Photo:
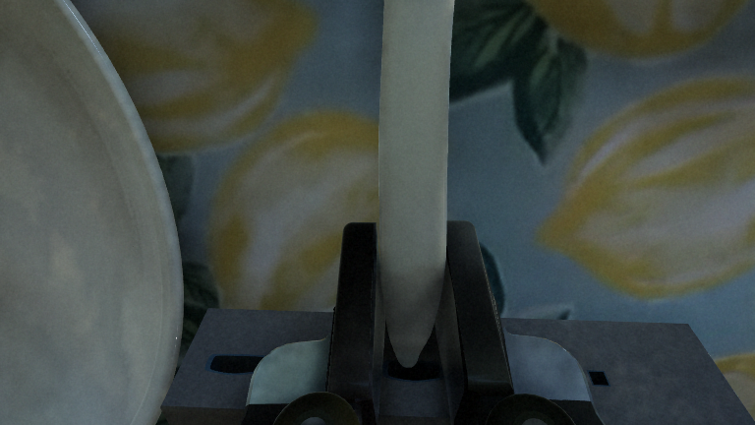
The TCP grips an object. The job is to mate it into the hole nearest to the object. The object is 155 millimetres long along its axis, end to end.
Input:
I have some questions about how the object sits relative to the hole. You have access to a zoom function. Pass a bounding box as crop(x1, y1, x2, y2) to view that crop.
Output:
crop(350, 260, 510, 420)
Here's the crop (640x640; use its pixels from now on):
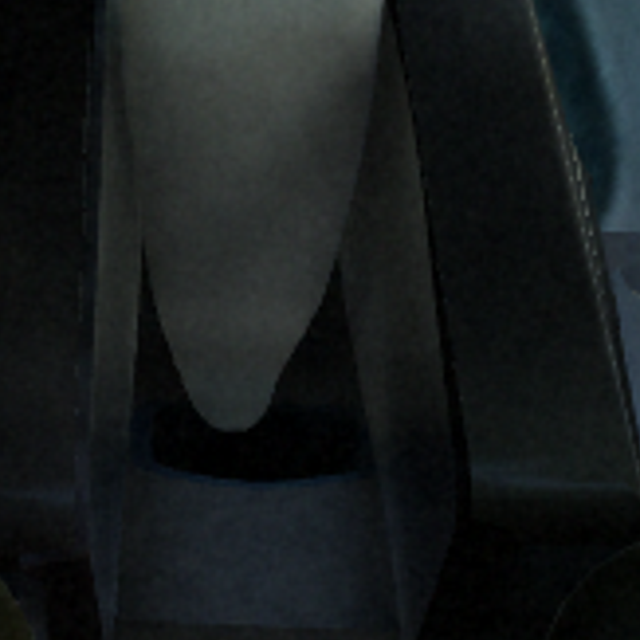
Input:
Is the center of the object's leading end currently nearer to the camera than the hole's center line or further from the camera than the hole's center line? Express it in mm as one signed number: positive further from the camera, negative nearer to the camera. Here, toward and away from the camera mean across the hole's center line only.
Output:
2
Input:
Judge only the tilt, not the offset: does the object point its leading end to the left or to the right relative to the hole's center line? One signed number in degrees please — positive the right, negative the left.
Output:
0.2
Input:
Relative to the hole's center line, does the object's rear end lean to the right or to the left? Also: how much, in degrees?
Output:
left, 0.2°
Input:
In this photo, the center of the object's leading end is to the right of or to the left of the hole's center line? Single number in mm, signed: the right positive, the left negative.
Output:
-2
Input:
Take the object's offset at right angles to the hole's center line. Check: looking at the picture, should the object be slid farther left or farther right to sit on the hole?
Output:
Farther right
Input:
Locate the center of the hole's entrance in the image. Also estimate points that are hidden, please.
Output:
(256, 445)
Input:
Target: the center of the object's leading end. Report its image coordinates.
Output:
(229, 409)
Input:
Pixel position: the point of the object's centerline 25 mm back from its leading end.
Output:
(245, 76)
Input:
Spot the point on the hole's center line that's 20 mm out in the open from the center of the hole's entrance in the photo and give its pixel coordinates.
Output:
(274, 198)
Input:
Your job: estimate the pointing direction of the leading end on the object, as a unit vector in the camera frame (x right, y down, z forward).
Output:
[0.01, 0.83, 0.56]
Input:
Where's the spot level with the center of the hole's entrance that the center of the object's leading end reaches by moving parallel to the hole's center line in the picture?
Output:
(229, 418)
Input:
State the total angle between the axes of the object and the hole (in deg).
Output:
1.6°
